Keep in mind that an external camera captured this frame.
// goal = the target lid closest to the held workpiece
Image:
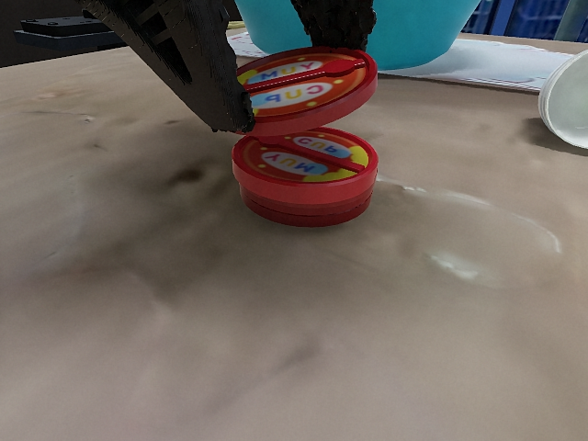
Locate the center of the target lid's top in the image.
[305, 149]
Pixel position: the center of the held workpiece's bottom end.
[292, 91]
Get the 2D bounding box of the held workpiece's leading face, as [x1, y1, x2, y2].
[211, 58, 377, 136]
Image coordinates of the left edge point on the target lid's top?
[231, 146]
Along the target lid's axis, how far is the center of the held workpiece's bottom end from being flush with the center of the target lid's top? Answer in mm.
20.1 mm
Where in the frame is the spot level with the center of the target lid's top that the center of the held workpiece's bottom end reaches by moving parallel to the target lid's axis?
[290, 154]
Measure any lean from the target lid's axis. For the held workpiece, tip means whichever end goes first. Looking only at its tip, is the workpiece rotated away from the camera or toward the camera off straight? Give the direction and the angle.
Away from the camera, 8°
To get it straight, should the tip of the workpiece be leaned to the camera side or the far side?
Lean it 8° to the camera side.
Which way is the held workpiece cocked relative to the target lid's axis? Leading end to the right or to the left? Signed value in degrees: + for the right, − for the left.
13
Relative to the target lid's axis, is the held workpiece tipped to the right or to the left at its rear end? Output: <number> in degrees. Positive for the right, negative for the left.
-13
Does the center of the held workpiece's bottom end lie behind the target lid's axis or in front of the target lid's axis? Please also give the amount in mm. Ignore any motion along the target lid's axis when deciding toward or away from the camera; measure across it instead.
in front, 4.3 mm
